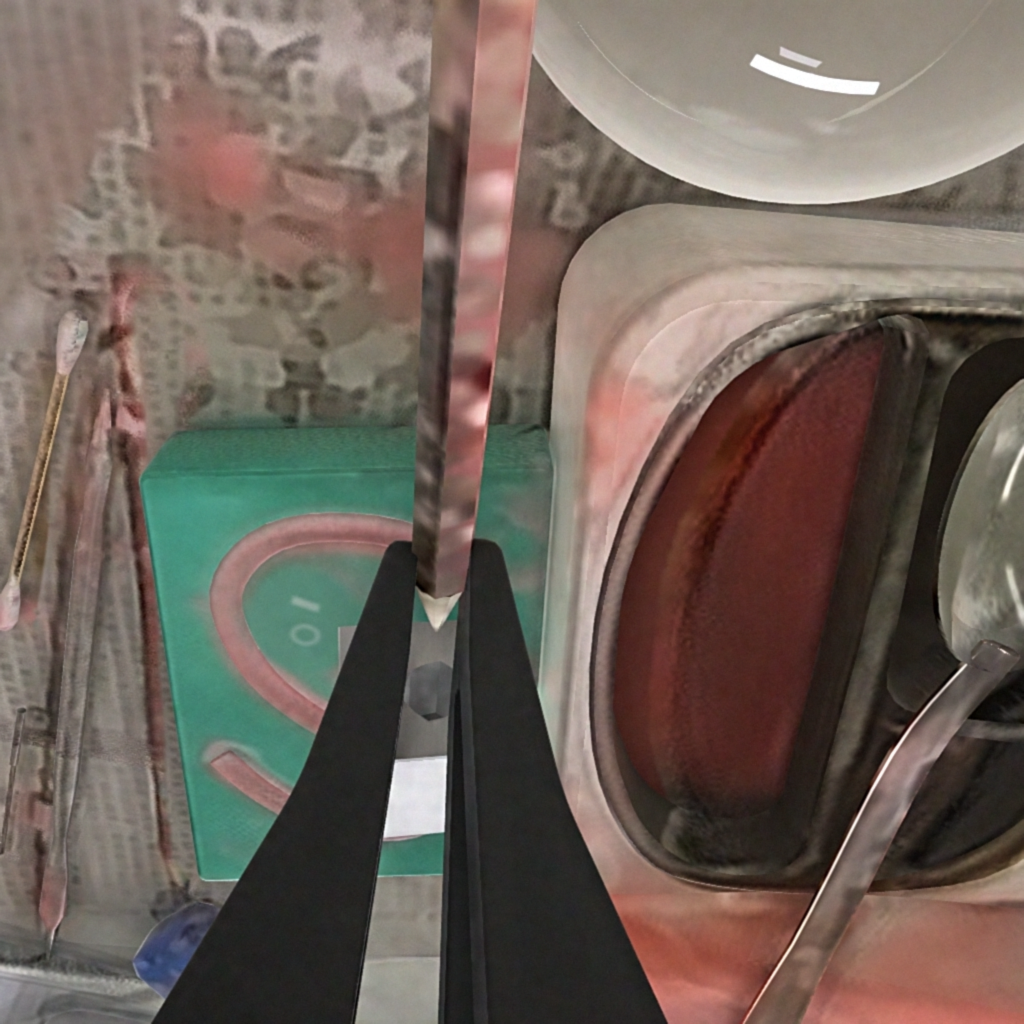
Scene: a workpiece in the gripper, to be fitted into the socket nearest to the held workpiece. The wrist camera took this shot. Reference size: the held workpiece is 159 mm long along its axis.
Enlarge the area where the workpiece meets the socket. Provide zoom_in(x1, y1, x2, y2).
zoom_in(270, 420, 610, 760)
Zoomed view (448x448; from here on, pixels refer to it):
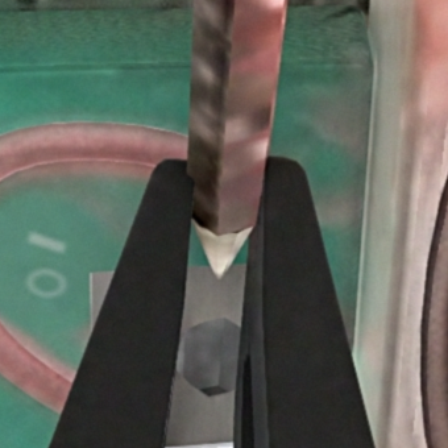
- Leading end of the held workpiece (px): [219, 275]
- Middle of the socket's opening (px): [217, 356]
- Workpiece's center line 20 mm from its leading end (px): [229, 145]
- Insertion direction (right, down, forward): [-0.11, 0.55, 0.83]
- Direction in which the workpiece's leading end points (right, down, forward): [-0.11, 0.65, 0.75]
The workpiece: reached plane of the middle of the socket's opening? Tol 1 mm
No
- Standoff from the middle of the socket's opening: 14 mm
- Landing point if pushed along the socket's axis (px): [214, 334]
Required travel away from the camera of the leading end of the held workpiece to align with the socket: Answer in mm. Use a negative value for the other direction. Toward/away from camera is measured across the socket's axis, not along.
-3
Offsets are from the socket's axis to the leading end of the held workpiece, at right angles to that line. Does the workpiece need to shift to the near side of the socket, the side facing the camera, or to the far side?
near
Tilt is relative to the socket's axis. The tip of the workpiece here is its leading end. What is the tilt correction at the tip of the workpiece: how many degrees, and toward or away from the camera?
7° away from the camera
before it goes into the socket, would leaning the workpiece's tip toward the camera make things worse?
yes
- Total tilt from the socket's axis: 7°
